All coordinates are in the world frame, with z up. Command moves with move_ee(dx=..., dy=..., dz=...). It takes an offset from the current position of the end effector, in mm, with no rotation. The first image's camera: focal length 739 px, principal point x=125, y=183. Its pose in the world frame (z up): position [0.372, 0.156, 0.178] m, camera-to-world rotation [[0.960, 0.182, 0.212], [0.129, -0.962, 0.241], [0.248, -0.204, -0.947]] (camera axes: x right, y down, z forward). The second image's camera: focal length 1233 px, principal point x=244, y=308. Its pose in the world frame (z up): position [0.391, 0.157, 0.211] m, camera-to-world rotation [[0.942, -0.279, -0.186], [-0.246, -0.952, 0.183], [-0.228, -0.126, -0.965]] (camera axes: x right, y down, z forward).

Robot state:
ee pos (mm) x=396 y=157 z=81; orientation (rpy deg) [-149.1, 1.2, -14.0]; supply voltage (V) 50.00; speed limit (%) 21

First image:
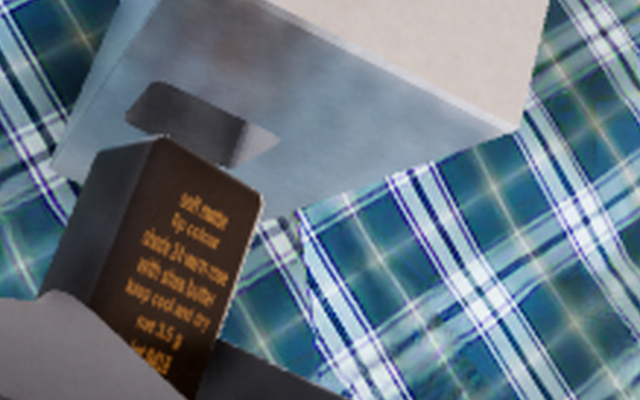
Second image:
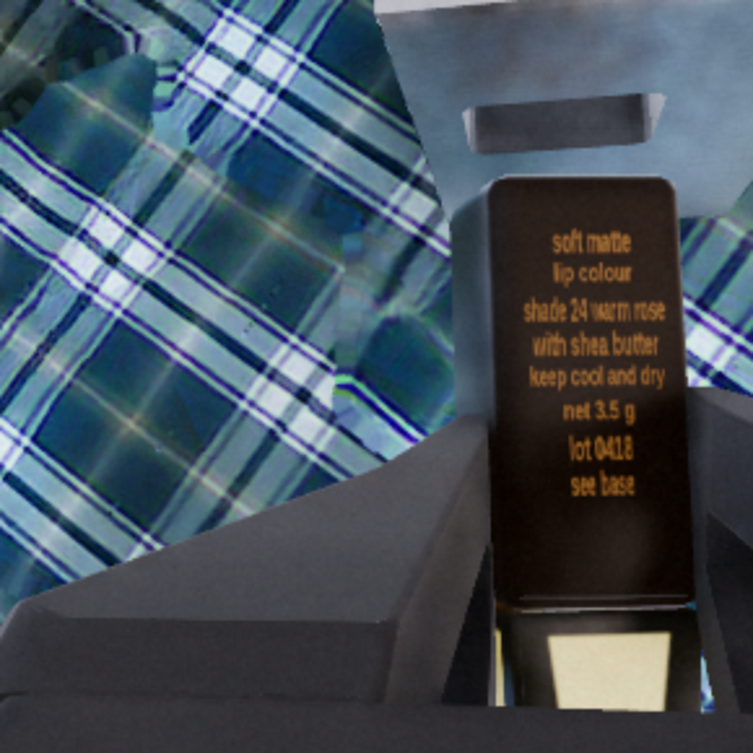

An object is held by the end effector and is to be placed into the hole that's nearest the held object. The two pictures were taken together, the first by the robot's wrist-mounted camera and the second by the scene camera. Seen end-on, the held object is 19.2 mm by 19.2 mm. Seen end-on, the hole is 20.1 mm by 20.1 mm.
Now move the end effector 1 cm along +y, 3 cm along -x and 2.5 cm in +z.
move_ee(dx=-30, dy=10, dz=25)
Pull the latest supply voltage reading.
50.00 V
